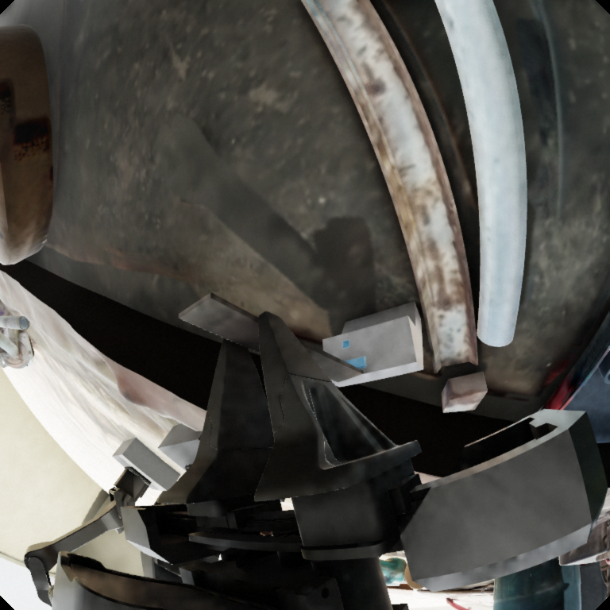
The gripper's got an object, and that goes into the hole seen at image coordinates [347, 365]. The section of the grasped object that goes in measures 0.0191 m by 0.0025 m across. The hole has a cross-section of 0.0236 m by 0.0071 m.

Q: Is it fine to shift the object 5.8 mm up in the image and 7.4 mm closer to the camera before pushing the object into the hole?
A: No. That move goes the wrong way. Tilt the object's tail end 5 degrees closer to the camera, pivoting on its leading end. Roll it 8 degrees clockwise, as seen from its tail end. Shift the object 5.8 mm up in the image and 7.4 mm farther from the camera. Then push it straight in.
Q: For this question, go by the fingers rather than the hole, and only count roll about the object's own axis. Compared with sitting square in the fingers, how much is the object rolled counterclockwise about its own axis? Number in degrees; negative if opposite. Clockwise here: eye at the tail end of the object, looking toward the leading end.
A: -3
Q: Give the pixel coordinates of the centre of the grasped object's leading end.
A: [351, 377]
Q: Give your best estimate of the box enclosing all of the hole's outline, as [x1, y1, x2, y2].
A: [332, 357, 364, 374]
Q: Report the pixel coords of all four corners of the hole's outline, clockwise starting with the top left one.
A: [332, 364], [363, 357], [364, 367], [332, 374]
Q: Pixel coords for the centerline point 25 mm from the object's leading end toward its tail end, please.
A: [330, 368]
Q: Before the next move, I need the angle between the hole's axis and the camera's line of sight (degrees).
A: 29
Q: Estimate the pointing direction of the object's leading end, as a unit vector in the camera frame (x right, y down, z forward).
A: [0.60, 0.40, 0.69]
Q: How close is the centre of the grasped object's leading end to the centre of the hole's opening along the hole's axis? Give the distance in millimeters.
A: 2.8 mm
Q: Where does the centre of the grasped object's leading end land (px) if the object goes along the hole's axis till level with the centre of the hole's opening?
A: [352, 377]
